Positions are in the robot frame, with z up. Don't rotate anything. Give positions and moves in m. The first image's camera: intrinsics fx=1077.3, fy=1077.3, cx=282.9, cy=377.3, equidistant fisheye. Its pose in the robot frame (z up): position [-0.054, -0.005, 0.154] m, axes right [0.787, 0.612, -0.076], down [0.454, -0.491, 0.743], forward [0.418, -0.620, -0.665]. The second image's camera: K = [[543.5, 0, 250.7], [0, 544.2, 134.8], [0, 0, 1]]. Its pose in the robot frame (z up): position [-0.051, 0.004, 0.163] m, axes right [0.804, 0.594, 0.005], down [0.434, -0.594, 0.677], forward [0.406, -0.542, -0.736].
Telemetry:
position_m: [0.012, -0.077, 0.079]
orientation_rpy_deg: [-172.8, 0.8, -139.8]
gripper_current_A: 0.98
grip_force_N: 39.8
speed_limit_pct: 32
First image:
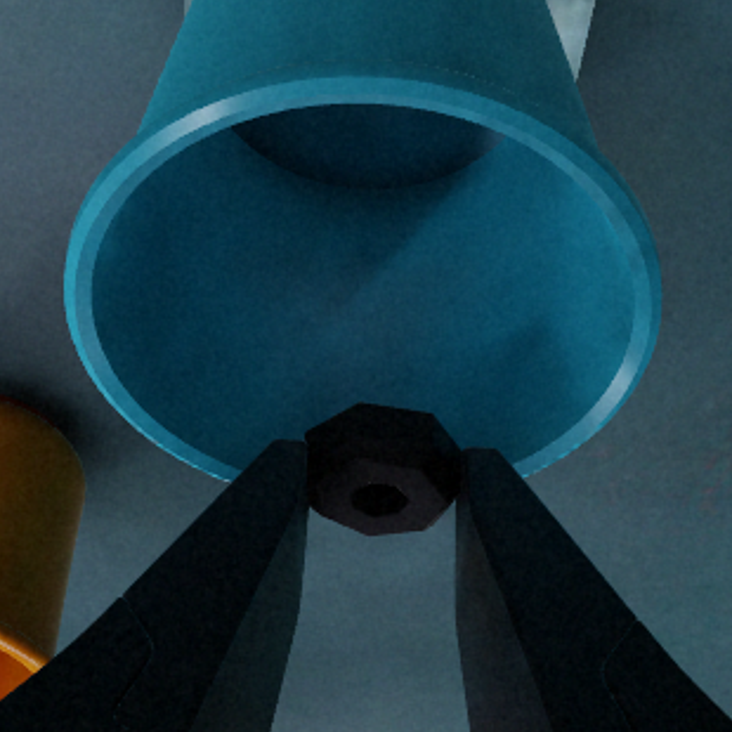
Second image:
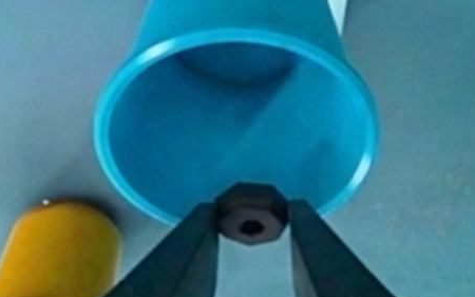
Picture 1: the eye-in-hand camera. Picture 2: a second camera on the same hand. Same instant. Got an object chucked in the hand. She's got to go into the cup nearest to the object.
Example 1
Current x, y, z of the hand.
[0.012, -0.077, 0.079]
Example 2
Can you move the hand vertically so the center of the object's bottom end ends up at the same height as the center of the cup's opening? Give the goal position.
[0.012, -0.077, 0.071]
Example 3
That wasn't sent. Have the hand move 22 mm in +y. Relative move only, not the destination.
[0.000, 0.022, 0.000]
